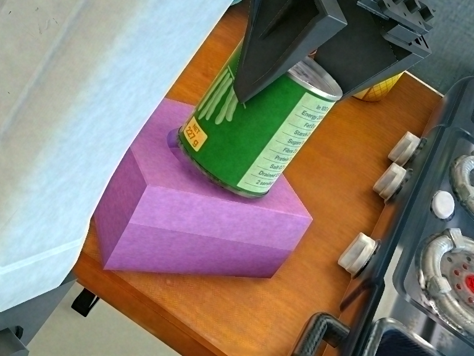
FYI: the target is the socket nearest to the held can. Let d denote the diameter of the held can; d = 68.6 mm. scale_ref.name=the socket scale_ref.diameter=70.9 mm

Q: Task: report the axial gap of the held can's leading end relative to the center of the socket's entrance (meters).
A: 0.0058 m
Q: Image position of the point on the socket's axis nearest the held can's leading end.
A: (220, 151)
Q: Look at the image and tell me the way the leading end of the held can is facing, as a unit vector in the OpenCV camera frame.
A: [-0.56, 0.75, 0.36]
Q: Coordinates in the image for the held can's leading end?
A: (222, 162)
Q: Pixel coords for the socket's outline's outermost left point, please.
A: (168, 132)
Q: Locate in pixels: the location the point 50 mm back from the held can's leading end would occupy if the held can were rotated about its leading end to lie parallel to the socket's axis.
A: (258, 95)
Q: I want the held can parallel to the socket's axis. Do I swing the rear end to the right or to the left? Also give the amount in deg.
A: Left, 7°
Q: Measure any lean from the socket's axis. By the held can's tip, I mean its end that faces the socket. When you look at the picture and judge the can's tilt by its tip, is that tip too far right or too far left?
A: The tip is too far left.
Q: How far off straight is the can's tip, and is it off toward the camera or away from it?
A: 3°, toward the camera
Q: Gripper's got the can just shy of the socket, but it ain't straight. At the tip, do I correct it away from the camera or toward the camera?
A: Away
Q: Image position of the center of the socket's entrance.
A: (216, 159)
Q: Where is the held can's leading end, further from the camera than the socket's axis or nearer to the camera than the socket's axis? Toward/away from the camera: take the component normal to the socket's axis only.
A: Nearer
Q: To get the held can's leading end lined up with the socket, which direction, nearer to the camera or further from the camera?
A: Further
